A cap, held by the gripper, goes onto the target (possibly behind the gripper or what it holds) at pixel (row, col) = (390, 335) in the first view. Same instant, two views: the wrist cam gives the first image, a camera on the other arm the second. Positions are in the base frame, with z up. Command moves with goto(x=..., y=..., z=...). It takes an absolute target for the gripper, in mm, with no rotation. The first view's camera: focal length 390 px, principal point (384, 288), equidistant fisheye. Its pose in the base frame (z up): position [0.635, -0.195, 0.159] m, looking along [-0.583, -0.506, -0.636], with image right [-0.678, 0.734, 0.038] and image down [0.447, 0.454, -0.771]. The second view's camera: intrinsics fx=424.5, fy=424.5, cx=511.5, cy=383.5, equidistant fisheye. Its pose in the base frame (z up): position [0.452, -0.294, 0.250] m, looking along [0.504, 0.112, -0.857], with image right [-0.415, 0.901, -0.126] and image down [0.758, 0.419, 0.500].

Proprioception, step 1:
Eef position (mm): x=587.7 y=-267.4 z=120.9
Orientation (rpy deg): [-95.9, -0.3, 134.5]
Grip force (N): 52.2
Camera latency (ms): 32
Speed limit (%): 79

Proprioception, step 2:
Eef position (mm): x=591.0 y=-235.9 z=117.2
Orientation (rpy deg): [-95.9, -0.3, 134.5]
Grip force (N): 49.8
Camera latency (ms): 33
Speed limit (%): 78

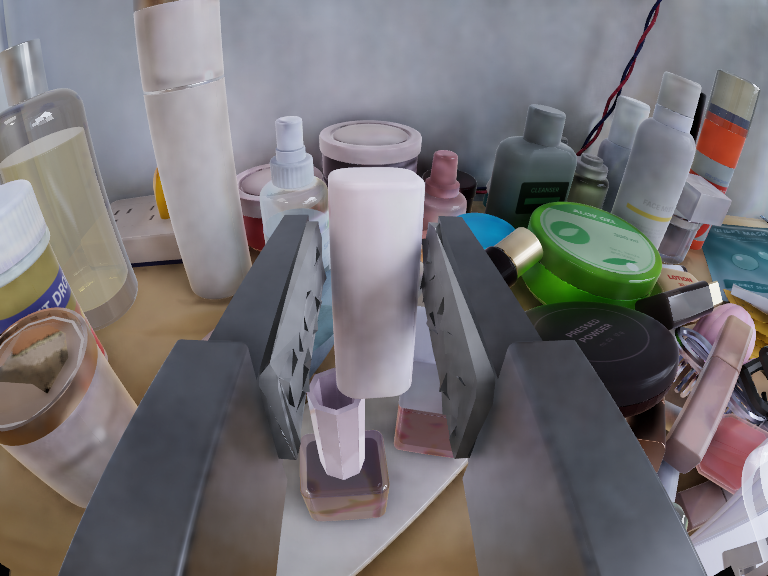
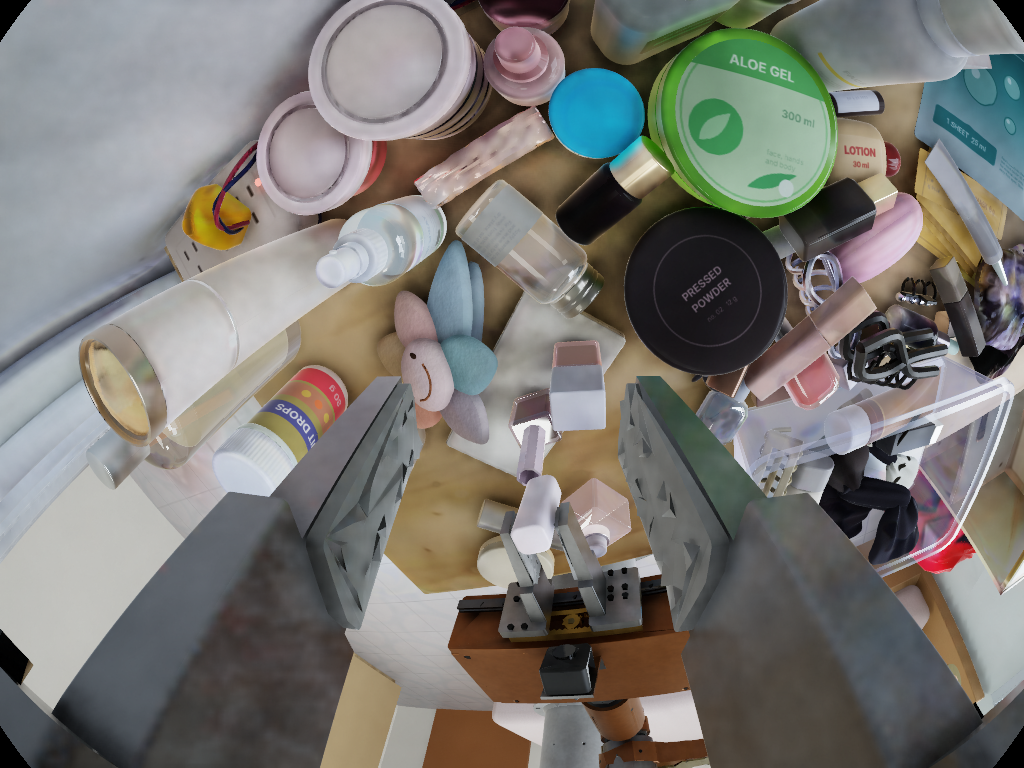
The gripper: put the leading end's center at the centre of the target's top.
goto(x=595.8, y=-243.5, z=108.1)
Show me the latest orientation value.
[-95.9, -0.3, 134.5]
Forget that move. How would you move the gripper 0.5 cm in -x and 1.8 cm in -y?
goto(x=586.0, y=-253.9, z=117.2)
